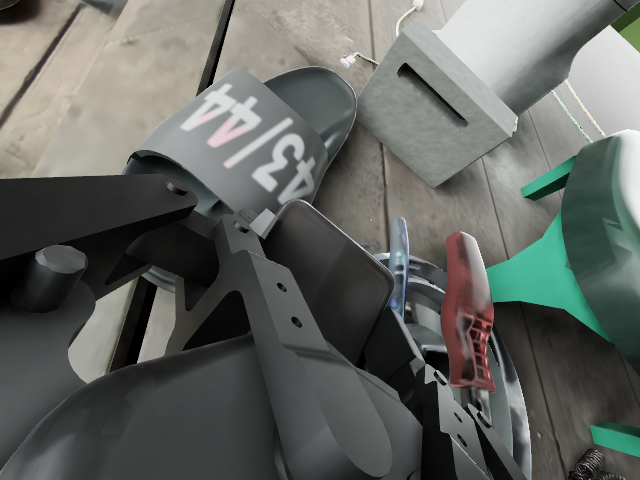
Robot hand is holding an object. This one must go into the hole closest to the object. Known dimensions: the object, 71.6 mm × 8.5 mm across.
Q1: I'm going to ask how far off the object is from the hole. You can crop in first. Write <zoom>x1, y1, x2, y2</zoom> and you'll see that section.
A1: <zoom>140, 40, 530, 430</zoom>
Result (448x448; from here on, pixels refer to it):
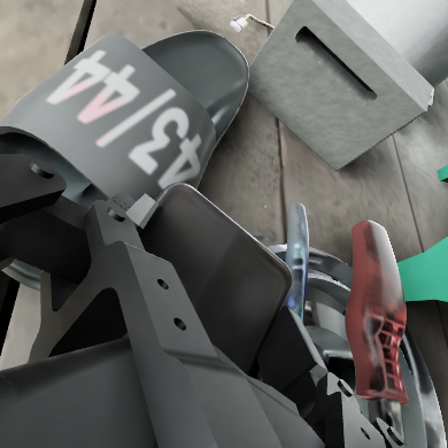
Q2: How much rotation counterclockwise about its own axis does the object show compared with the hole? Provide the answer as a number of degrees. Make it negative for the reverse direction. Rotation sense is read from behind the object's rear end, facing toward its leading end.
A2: -4
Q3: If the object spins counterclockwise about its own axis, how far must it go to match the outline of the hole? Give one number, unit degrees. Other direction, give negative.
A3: +4
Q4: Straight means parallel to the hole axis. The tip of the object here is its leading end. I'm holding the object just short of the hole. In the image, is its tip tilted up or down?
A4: Up
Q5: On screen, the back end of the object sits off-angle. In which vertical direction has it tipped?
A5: Down
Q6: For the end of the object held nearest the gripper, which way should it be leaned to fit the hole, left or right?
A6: right
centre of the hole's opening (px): (335, 67)
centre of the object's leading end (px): (238, 227)
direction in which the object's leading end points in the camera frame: [0.52, -0.77, 0.37]
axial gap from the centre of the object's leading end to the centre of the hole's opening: 169 mm
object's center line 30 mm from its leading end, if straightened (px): (204, 279)
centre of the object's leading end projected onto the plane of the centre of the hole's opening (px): (339, 68)
